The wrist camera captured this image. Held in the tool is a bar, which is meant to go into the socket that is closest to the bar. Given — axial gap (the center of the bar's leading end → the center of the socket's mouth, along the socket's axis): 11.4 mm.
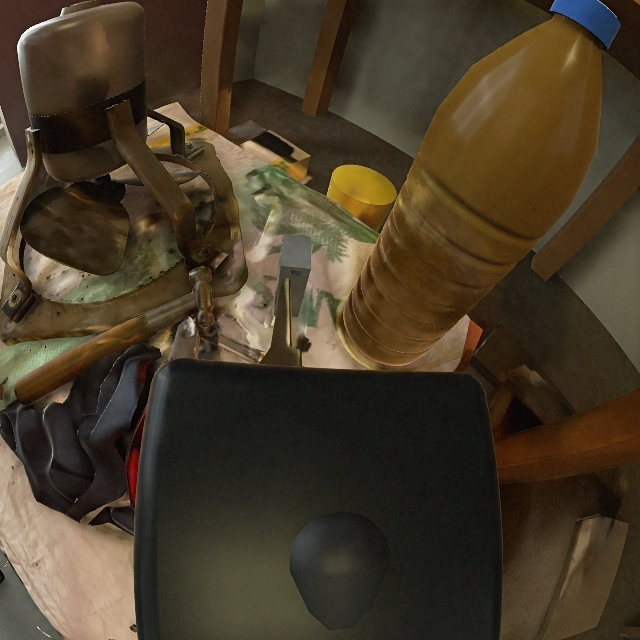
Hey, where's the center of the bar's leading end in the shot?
(286, 280)
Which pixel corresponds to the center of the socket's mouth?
(296, 273)
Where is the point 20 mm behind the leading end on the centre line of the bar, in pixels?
(284, 305)
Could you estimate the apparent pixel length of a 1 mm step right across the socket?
1.4
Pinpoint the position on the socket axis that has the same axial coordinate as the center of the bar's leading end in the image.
(296, 286)
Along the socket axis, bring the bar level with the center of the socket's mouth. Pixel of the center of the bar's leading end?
(287, 266)
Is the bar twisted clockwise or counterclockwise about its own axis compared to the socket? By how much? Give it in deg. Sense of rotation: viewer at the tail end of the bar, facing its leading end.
Can't tell exactly from this view: probably between 10 deg clockwise and 29 deg counterclockwise. A closer look or another angle would help.
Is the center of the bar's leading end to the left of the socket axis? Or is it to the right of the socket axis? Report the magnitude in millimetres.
left, 7 mm
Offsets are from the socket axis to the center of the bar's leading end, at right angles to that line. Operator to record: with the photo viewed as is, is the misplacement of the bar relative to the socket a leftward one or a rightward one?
Leftward
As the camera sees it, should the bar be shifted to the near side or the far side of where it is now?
the far side
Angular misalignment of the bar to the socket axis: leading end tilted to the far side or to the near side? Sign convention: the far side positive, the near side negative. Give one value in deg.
-1
